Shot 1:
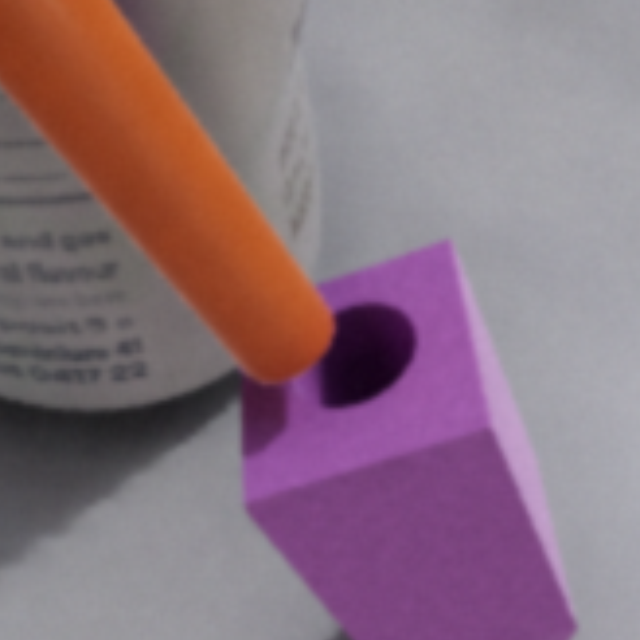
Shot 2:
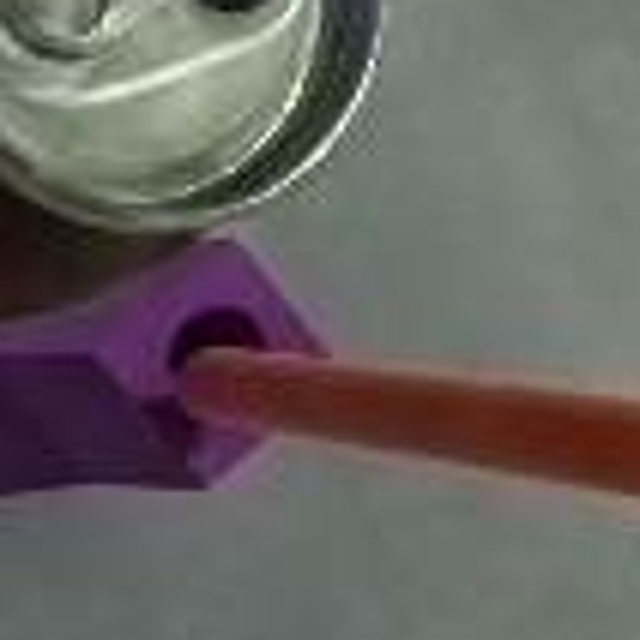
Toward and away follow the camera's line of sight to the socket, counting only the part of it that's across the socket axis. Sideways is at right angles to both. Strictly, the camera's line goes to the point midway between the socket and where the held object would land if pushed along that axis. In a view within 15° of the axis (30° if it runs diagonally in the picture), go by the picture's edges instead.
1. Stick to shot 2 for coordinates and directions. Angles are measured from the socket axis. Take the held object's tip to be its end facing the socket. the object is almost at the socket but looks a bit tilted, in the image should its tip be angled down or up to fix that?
its tip should be angled down.
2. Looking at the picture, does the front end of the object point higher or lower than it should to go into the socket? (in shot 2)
higher
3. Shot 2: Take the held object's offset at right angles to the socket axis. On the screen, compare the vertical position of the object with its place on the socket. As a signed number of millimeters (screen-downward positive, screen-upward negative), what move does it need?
-3.1 mm
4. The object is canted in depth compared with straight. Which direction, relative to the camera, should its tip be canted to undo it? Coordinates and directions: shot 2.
Toward the camera
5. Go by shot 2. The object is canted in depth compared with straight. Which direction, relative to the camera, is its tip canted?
Away from the camera
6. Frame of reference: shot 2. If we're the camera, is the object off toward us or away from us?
toward us
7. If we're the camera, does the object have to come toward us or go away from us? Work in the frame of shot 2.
away from us
